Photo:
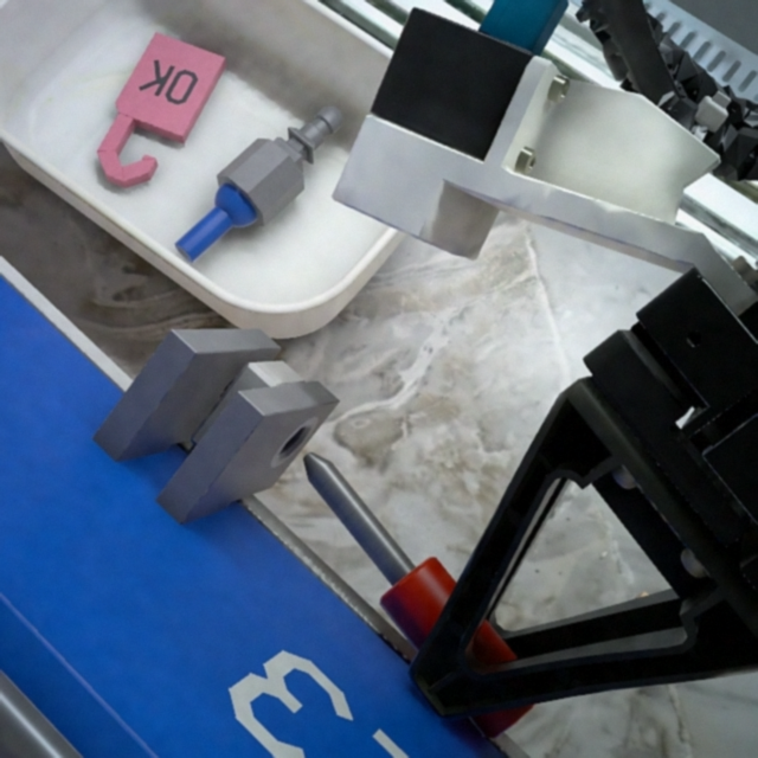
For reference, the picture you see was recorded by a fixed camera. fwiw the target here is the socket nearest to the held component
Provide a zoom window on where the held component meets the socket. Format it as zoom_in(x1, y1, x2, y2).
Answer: zoom_in(250, 420, 410, 580)
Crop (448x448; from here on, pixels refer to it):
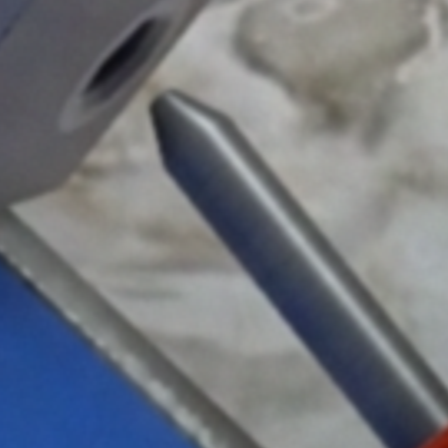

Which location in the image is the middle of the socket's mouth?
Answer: x=124, y=61

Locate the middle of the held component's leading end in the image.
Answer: x=160, y=96

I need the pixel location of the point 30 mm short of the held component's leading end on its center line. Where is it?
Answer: x=384, y=377

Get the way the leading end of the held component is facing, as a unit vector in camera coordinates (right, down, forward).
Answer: [-0.63, -0.76, 0.18]

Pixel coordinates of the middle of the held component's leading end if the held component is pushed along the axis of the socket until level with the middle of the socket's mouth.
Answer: x=121, y=61

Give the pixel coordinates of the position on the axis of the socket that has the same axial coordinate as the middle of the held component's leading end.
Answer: x=163, y=96

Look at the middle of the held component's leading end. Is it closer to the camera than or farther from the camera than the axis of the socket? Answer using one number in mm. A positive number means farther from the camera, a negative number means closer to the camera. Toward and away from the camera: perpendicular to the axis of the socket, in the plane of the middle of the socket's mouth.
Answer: -1.0

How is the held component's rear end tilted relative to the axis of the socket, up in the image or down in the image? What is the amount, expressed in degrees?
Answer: down, 8 deg

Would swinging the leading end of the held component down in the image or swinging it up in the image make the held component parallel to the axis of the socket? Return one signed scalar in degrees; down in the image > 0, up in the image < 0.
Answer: +8

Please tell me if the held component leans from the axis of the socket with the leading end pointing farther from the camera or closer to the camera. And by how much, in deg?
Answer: closer, 2 deg
